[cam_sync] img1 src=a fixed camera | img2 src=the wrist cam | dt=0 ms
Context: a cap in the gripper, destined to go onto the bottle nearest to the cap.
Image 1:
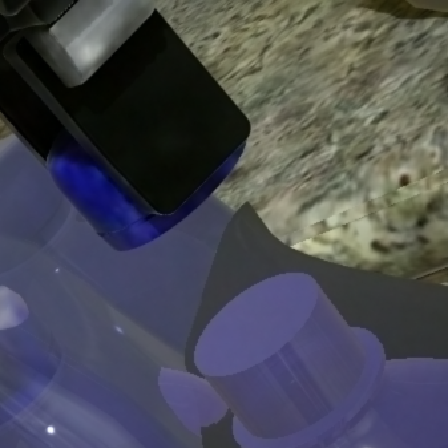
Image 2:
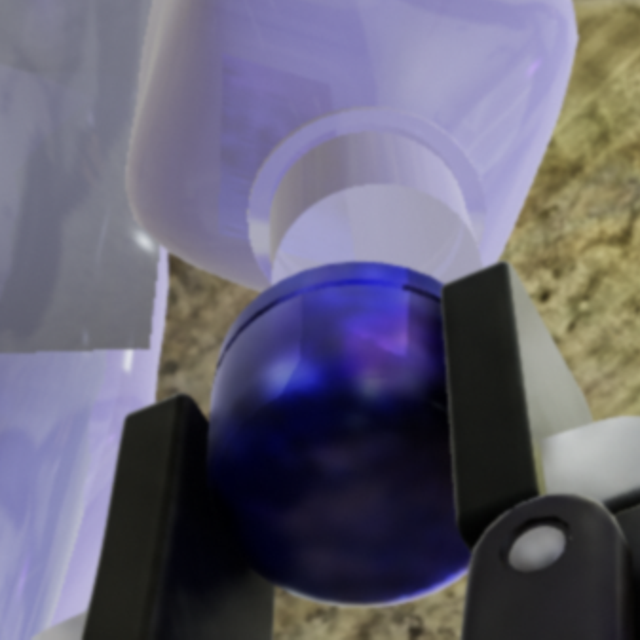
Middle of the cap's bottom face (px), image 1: [177, 187]
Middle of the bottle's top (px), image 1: [254, 323]
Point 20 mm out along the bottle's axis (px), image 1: [191, 240]
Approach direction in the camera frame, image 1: [0.58, 0.71, 0.40]
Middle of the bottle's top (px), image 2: [377, 280]
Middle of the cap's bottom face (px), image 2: [359, 383]
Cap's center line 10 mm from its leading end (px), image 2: [360, 443]
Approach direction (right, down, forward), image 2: [-0.03, -0.37, 0.93]
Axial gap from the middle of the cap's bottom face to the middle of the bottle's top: 28.1 mm
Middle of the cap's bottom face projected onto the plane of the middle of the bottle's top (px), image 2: [345, 260]
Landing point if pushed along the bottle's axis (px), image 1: [265, 304]
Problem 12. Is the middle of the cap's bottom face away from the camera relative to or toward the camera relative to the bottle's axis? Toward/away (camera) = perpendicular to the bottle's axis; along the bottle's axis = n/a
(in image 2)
Toward
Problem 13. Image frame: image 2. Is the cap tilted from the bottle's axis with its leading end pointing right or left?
Right
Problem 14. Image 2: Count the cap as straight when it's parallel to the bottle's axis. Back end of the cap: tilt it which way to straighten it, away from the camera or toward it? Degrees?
Toward the camera, 5°
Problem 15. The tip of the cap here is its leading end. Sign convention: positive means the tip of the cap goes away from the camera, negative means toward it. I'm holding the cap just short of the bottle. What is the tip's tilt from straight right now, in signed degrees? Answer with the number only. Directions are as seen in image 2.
-5
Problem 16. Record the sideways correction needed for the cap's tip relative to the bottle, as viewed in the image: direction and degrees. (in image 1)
Left, 4°
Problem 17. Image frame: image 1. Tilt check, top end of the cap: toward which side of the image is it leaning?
Left
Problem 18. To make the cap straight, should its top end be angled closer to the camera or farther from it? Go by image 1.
It should be angled closer to the camera.
